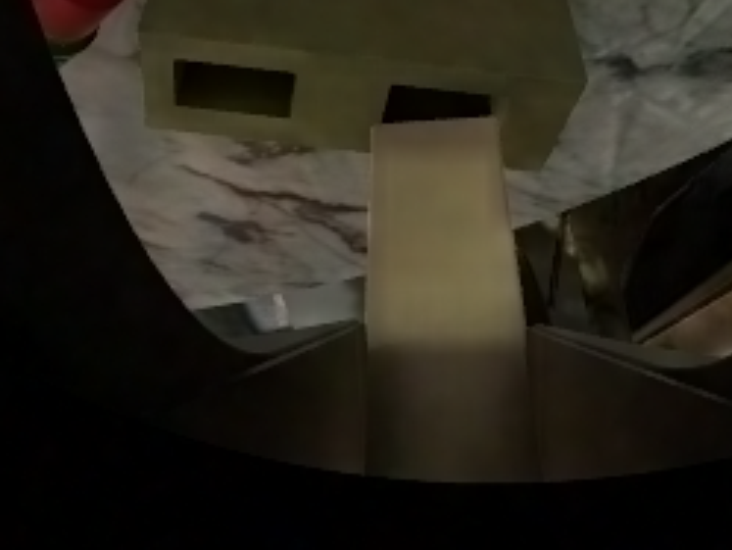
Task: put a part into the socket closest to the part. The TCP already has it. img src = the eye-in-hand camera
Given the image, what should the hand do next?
Swing the part's back end 6° farther from the camera, pivoting on its leading end. Twist it 17° clockwise, as seen from its back end. Move the part 2.0 mm right and 6.5 mm farther from the camera. Then guide it straight in.

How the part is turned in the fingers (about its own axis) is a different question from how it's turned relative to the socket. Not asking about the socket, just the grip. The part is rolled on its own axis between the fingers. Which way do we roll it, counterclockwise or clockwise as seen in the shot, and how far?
Clockwise, 5°

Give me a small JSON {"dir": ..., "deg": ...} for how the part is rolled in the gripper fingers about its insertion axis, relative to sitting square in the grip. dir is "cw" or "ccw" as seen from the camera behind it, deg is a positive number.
{"dir": "ccw", "deg": 5}

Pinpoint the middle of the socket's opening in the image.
(444, 114)

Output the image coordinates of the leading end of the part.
(436, 143)

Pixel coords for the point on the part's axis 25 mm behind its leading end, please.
(442, 254)

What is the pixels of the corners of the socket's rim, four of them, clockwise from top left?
(390, 83), (513, 98), (494, 142), (379, 129)

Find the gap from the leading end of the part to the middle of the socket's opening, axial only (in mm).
12.0

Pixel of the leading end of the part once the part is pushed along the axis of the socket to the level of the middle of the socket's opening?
(434, 96)
